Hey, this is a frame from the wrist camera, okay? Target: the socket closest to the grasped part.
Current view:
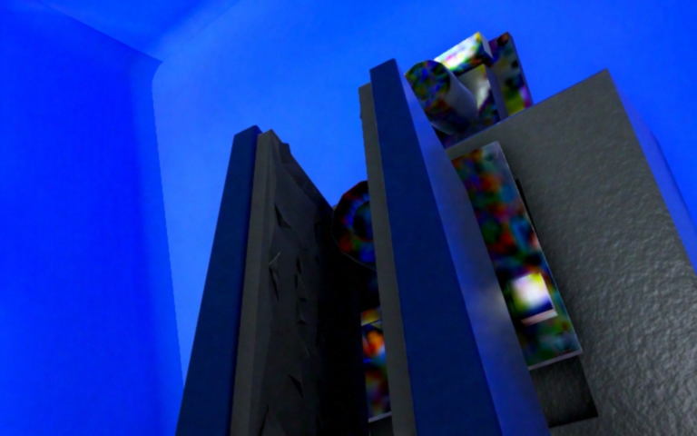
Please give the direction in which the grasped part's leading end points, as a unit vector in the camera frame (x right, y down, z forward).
[0.42, 0.34, 0.84]
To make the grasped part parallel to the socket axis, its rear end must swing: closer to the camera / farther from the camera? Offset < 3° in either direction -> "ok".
farther
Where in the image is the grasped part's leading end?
[432, 282]
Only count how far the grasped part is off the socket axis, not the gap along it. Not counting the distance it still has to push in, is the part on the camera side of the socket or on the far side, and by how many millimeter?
On the far side, 1.5 mm.
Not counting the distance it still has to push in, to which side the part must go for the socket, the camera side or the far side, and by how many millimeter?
To the camera side, 1.5 mm.
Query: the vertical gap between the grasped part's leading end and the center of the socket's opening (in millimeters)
5.4
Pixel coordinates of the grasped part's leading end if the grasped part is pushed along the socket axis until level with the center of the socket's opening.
[447, 287]
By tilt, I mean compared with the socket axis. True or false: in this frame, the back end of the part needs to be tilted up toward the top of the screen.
False
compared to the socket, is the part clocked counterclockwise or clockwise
counterclockwise
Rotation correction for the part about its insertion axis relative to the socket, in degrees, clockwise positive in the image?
+3
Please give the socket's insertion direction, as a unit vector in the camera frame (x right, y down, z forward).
[0.58, 0.22, 0.78]
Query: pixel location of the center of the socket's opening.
[445, 327]
